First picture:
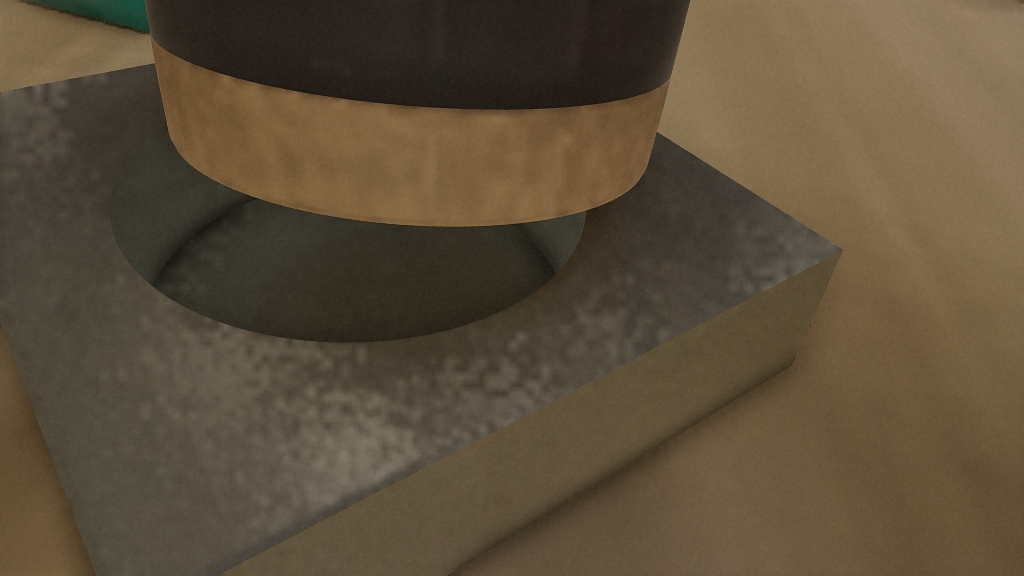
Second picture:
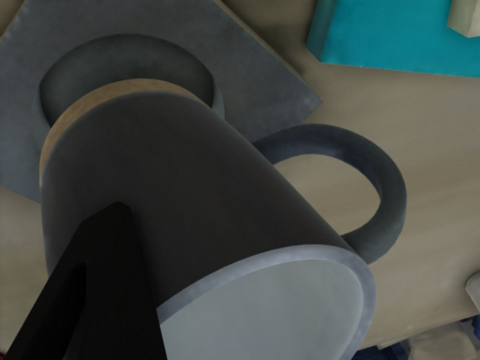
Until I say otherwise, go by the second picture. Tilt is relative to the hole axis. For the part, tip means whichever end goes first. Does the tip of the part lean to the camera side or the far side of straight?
It leans to the far side, by 2°.
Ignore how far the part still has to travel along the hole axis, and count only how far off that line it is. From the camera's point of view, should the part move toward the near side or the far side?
Toward the near side.
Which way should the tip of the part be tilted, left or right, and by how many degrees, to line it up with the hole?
Right, 11 degrees
